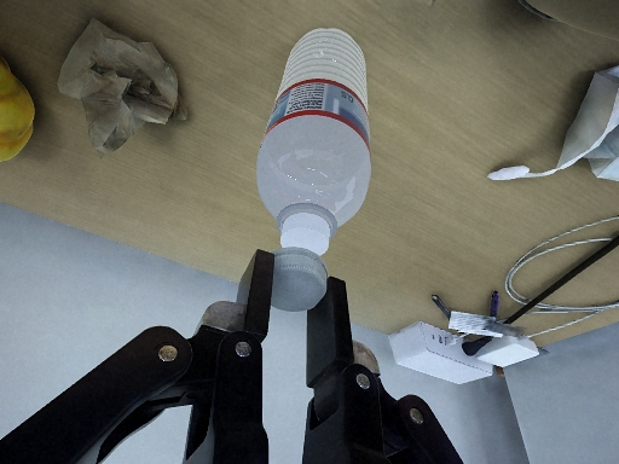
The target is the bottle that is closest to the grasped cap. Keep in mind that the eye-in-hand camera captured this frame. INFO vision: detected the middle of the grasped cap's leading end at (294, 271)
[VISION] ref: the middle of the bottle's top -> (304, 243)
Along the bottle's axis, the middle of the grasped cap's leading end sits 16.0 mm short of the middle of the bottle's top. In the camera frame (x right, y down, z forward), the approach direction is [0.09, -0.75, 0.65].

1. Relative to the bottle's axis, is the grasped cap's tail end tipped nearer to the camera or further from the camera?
Nearer
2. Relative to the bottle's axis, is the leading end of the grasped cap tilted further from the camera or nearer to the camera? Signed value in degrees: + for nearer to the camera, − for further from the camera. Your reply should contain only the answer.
-10.1
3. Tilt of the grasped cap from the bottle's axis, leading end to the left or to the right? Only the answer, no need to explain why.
Left
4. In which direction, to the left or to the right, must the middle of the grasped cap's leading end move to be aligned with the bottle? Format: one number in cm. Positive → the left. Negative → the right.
-0.29
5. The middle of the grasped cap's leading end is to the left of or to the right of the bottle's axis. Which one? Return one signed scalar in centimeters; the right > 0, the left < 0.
-0.29
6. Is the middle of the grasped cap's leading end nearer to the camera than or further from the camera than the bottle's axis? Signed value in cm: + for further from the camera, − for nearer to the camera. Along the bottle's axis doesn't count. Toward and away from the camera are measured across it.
-0.06
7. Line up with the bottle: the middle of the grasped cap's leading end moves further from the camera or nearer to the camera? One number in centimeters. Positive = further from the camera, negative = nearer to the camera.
+0.06
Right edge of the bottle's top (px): (328, 247)
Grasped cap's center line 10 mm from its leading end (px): (292, 289)
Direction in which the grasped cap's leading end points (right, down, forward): [0.01, -0.63, 0.77]
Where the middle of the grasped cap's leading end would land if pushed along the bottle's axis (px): (298, 242)
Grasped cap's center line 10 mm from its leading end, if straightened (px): (291, 291)
